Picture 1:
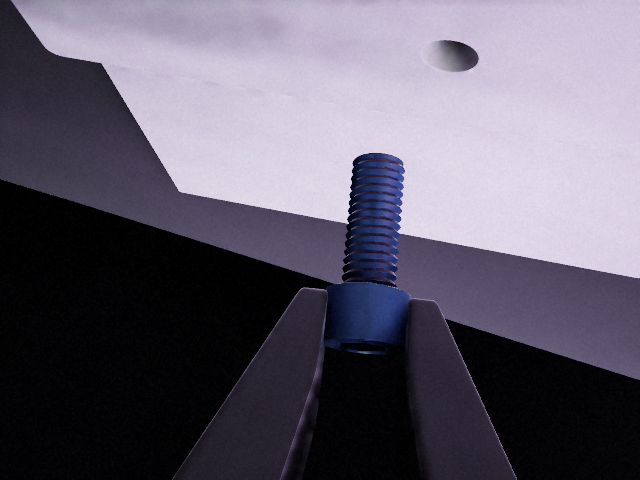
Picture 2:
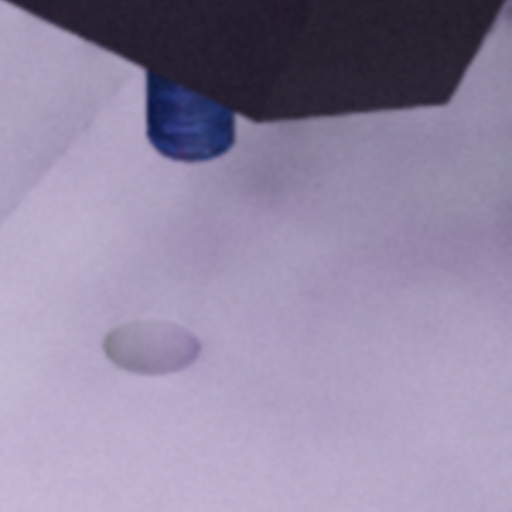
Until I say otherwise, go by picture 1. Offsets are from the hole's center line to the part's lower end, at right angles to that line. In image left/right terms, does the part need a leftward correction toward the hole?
No
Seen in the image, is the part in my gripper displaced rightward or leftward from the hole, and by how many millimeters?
Leftward, 7.6 mm
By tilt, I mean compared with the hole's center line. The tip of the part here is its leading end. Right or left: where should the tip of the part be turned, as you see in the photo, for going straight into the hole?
right
